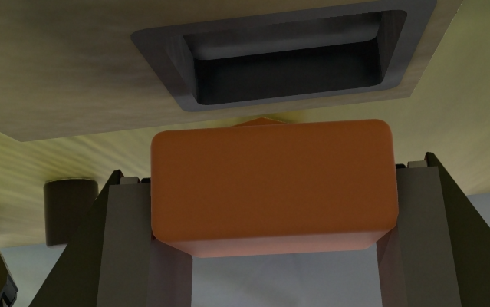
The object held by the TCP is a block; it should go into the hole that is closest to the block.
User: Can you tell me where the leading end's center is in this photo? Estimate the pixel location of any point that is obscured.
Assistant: [274, 149]
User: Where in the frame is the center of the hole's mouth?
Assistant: [287, 65]
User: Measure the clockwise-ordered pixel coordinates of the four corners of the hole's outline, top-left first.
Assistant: [157, 37], [410, 7], [381, 85], [199, 106]
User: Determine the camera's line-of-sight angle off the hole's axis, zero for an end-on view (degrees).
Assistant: 70.8
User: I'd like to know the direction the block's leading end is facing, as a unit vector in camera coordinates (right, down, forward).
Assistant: [-0.05, -0.98, 0.18]
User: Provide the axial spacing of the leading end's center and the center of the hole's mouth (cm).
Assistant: 1.40
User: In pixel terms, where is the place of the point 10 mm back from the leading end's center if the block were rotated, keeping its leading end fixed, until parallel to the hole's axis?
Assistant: [281, 215]
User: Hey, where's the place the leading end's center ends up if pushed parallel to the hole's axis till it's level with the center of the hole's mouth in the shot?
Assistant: [264, 59]
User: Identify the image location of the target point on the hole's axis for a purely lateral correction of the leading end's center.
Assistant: [296, 151]
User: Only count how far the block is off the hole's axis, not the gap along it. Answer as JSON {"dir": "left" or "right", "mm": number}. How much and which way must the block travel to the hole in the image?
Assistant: {"dir": "right", "mm": 3.4}
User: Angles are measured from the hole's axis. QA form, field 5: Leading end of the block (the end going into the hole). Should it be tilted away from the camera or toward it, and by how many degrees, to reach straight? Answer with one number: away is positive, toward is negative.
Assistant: -1.7°
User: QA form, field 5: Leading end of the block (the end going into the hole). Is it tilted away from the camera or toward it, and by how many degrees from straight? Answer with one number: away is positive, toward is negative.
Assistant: 1.7°
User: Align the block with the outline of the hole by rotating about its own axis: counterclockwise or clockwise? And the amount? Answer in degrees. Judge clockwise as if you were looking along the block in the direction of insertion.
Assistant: 0.9° counterclockwise
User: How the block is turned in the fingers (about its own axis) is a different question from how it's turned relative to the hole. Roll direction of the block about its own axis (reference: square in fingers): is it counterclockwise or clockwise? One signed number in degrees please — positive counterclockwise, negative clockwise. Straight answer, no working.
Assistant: -1.3
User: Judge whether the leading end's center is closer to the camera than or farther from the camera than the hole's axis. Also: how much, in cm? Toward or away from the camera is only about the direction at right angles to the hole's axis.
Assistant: 0.37 cm closer
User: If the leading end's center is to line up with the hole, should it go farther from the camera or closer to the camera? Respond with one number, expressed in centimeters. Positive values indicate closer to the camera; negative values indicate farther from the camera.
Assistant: -0.37
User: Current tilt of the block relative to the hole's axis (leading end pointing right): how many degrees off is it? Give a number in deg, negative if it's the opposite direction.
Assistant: 3.2
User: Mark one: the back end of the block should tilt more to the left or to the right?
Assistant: right
